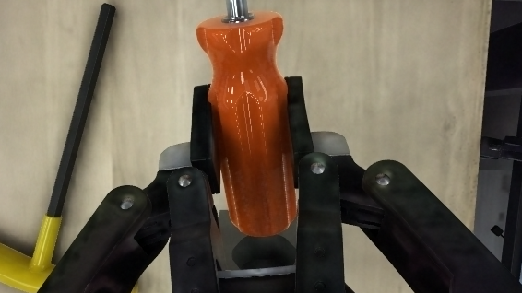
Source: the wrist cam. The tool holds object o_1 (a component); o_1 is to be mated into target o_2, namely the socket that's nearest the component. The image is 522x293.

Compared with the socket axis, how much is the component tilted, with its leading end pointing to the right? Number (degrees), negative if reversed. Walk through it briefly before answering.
Leading end at [264, 219]
50 mm back along its center line: [250, 115]
If it were straight, that would be at [263, 114]
The difference has a component of 12.6 px to the left
At about 2.63 px/mm, that's 12.6 / 2.63 = 4.8 mm
Its back end leans asin(4.8 / 50) = 6° that way, so its leading end points to the right
Answer: 6

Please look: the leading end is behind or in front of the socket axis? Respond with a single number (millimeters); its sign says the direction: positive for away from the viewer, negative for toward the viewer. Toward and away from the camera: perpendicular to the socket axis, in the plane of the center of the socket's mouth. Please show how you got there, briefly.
Leading end at [264, 219], socket at [264, 253]
Gap along the axis ≈ 20.1 mm
Pushed straight in, it lands at [264, 253]
Its miss has a component of 0.0 px toward the viewer
Scale that way ≈ 1.48 px/mm
Offset = 0.0 / 1.48 = 0.0 mm
Answer: 0.0
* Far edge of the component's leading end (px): [263, 201]
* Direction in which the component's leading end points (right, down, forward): [0.12, 0.86, 0.50]
